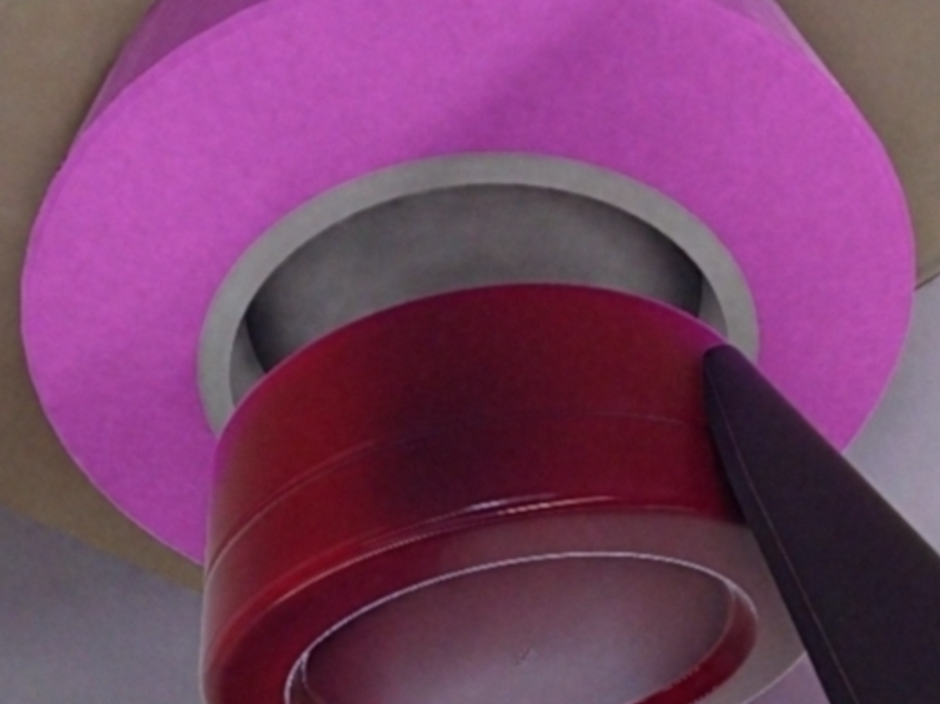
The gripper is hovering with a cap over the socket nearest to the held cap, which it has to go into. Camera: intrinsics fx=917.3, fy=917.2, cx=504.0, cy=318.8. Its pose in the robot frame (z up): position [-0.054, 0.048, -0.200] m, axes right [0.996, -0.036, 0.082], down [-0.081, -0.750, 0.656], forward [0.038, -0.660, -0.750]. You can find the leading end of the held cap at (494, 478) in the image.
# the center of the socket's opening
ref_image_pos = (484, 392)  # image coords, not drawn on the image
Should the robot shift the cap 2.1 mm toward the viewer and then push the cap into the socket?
No. That move goes the wrong way. Swing the cap's rear end 3° to the left and 5° toward the viewer, pivoting on its leading end. Move the cap 2.1 mm away from the viewer. Then guide it straight in.

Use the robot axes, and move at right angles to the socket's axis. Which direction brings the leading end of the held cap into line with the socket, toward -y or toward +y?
-y

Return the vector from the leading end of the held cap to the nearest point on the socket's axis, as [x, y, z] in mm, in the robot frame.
[-0.2, -2.1, 0.0]

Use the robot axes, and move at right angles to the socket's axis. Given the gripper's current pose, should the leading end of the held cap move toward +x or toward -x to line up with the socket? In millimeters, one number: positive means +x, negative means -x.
-0.2

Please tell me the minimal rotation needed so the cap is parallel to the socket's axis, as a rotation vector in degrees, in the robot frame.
[-5, -4, 0]

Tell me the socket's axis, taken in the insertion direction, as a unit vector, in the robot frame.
[0.00, 0.00, -1.00]

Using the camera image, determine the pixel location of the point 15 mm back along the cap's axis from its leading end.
(523, 652)

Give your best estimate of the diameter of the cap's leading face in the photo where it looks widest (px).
555 px

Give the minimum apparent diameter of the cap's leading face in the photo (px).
322 px

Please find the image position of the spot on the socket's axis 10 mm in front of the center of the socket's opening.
(491, 476)

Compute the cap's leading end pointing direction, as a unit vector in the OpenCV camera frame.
[-0.15, -0.71, 0.69]

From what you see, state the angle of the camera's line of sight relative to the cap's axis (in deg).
56°

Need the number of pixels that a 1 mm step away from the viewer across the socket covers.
7.5

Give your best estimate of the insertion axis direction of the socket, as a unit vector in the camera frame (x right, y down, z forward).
[-0.08, -0.66, 0.75]

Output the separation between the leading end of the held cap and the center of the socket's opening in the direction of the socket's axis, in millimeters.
11.9 mm

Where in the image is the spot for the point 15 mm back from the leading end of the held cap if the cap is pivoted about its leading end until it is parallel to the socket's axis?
(509, 646)

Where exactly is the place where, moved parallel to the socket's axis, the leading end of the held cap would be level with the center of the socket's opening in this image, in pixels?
(484, 376)
